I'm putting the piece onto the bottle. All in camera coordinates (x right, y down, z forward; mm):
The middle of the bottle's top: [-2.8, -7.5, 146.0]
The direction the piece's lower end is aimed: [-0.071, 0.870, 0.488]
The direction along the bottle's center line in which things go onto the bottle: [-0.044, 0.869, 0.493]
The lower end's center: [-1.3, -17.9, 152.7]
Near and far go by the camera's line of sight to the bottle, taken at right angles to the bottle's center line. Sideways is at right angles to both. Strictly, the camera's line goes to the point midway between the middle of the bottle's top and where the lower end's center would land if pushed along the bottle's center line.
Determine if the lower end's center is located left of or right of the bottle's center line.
Right

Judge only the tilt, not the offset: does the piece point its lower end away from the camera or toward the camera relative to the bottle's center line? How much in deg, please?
0 deg

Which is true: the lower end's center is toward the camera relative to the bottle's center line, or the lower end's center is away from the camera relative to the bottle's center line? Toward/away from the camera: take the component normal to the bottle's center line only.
Away

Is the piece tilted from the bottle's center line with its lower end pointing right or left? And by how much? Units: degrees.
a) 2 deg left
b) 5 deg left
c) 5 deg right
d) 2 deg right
a
